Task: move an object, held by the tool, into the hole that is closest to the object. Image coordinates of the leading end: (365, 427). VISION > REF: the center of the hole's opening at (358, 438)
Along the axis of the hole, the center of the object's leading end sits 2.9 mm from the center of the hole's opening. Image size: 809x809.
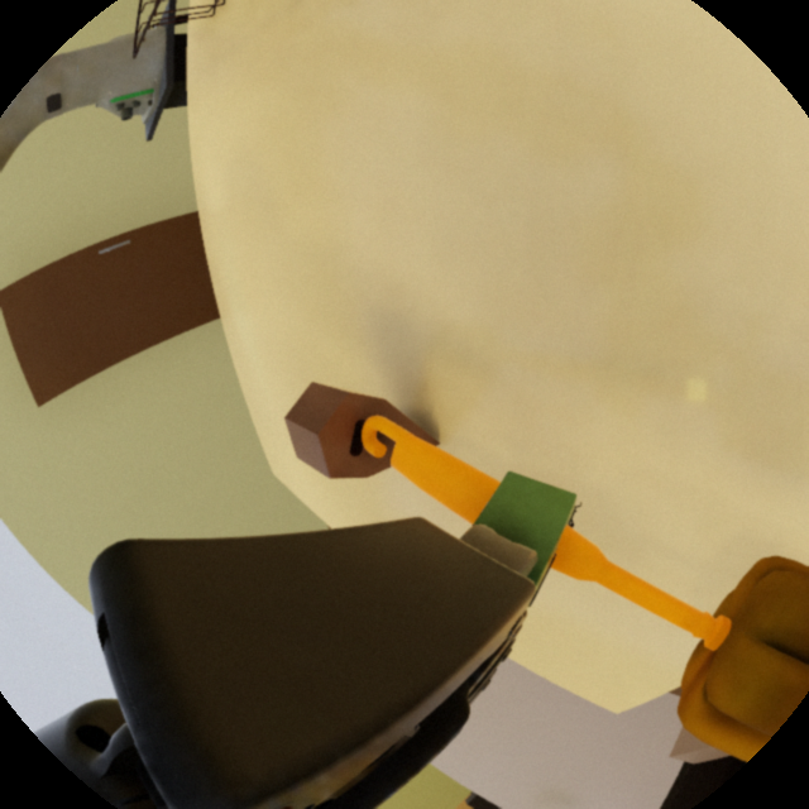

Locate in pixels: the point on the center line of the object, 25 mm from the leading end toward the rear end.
(401, 450)
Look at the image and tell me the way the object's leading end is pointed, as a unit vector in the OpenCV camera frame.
[-0.64, -0.32, 0.70]
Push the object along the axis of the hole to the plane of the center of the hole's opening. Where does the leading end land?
(361, 425)
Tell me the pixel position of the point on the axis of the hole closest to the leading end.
(362, 439)
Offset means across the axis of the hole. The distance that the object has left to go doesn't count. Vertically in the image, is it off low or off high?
High
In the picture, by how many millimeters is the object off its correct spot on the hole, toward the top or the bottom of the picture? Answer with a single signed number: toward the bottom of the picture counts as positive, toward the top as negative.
-5.7 mm
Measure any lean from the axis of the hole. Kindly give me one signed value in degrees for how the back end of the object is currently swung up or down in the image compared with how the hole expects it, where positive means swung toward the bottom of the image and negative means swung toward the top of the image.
+8.4°
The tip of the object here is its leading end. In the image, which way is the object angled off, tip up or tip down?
Tip up
